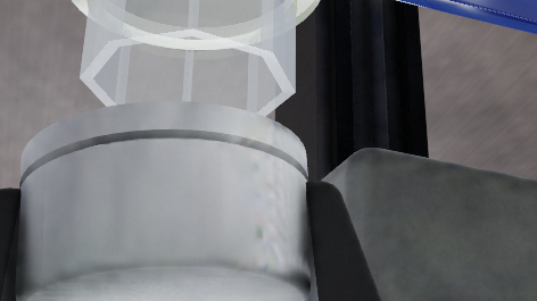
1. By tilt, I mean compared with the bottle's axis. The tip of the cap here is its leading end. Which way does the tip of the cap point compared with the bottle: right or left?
Left

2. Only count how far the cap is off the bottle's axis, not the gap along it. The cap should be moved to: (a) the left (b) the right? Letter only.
b

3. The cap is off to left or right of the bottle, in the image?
Left

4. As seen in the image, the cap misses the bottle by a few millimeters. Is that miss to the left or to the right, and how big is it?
To the left, 1.8 mm
